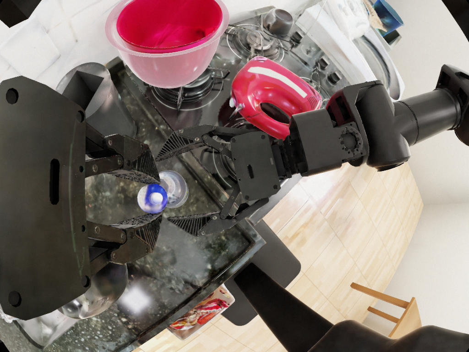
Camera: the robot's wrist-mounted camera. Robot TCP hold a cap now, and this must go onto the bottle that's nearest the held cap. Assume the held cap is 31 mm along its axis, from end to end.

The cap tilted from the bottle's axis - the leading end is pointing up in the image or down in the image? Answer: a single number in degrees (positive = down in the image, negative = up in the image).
1
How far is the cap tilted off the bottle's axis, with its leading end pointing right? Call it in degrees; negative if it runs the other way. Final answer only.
-21
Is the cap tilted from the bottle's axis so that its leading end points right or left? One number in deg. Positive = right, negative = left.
-21
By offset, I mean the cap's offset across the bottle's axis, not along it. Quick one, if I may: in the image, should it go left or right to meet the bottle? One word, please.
right
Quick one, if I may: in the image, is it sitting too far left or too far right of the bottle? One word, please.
left
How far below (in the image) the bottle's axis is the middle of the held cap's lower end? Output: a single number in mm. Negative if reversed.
12.4
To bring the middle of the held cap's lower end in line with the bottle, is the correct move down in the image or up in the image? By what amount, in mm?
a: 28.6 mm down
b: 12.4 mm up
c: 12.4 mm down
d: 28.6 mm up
b
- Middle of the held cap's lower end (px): (150, 198)
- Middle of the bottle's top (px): (158, 188)
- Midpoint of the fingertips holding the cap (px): (155, 198)
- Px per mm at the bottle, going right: 0.8
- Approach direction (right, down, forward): [-0.25, 0.12, 0.96]
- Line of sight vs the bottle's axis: 8°
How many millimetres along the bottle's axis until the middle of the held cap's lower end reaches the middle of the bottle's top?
Can't tell exactly when looking along the axis: probably 5 to 30 mm. A look from the side would settle it.
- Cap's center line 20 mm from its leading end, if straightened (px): (147, 198)
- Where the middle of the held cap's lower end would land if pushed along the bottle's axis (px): (153, 198)
